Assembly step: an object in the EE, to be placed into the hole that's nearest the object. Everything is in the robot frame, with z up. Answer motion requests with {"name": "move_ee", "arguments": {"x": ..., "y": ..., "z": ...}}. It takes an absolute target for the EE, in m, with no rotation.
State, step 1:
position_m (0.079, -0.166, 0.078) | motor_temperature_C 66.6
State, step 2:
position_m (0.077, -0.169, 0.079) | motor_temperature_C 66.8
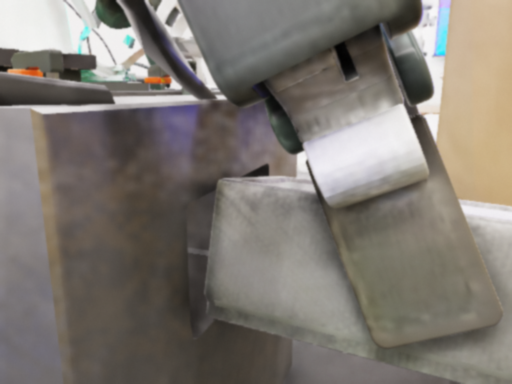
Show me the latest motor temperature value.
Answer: 66.8 C

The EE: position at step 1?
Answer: (0.079, -0.166, 0.078)
